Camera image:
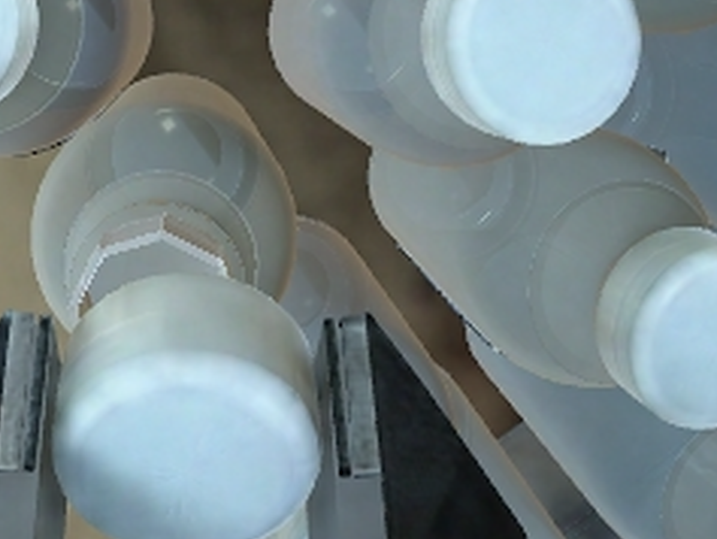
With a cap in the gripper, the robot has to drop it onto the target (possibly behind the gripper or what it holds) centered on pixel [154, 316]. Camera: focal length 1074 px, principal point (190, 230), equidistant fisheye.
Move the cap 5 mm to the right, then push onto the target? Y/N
No. That move goes the wrong way. Swing the cap's tail end 19° toward the viewer, pivoting on its leading end. Move the cap 5 mm to the left. Then slide it straight on.
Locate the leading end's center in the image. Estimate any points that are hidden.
(187, 376)
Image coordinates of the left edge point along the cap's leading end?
(61, 368)
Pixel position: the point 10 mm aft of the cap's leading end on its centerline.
(187, 427)
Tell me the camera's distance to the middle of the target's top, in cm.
16.4 cm
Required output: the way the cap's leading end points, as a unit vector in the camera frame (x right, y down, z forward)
[0.01, -0.50, 0.87]
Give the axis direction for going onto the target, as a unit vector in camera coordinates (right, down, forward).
[0.00, -0.19, 0.98]
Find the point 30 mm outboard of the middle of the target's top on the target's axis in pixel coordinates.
(146, 380)
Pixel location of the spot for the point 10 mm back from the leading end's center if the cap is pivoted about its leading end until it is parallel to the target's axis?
(187, 403)
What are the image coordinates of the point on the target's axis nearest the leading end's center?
(147, 375)
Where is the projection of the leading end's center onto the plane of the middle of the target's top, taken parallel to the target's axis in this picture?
(188, 317)
